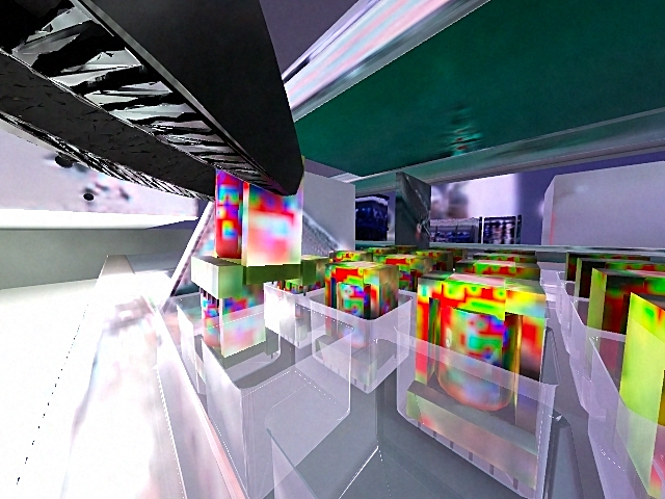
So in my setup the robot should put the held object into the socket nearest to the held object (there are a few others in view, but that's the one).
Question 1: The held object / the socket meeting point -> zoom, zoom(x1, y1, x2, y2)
zoom(90, 119, 470, 499)
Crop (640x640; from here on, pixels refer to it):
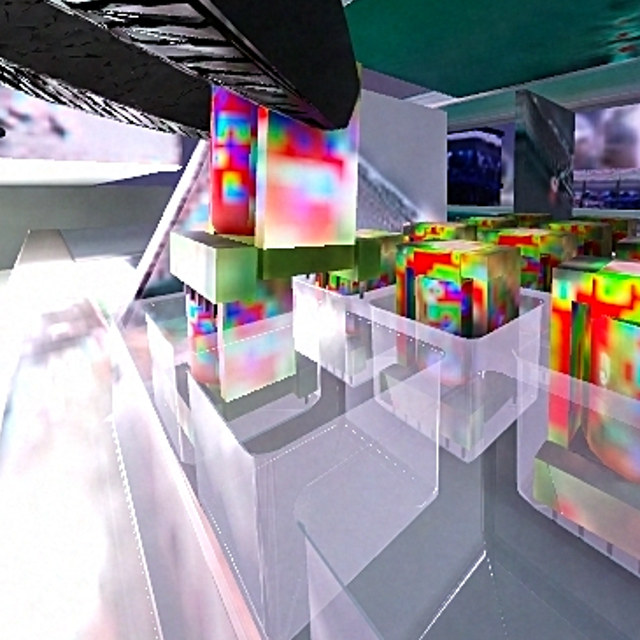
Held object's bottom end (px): (276, 296)
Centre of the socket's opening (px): (315, 354)
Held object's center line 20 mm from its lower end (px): (278, 209)
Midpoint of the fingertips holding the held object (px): (308, 127)
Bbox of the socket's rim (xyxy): [178, 308, 451, 461]
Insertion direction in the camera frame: [0.01, 1.00, 0.08]
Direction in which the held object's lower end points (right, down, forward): [-0.05, 1.00, 0.04]
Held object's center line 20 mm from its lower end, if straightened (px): (272, 209)
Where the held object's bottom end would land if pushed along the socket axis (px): (277, 338)
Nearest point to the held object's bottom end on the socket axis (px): (313, 307)

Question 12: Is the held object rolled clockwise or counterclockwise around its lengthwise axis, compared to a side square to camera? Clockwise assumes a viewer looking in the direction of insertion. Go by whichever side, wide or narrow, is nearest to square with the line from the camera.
Counterclockwise

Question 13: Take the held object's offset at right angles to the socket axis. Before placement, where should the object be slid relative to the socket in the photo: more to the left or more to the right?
It should be slid more to the right.

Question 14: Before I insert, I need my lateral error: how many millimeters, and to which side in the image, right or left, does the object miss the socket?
7.6 mm, left

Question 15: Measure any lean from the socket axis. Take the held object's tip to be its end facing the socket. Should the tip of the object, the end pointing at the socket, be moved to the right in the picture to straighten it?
Yes

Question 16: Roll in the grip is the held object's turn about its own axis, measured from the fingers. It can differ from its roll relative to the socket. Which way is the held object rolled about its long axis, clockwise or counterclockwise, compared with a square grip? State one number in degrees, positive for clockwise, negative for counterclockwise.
1

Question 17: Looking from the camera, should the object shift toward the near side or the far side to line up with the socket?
Near side

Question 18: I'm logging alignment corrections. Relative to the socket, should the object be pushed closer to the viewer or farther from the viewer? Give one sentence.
It should be pushed closer to the viewer.

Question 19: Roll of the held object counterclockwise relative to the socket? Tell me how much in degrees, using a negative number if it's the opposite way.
0
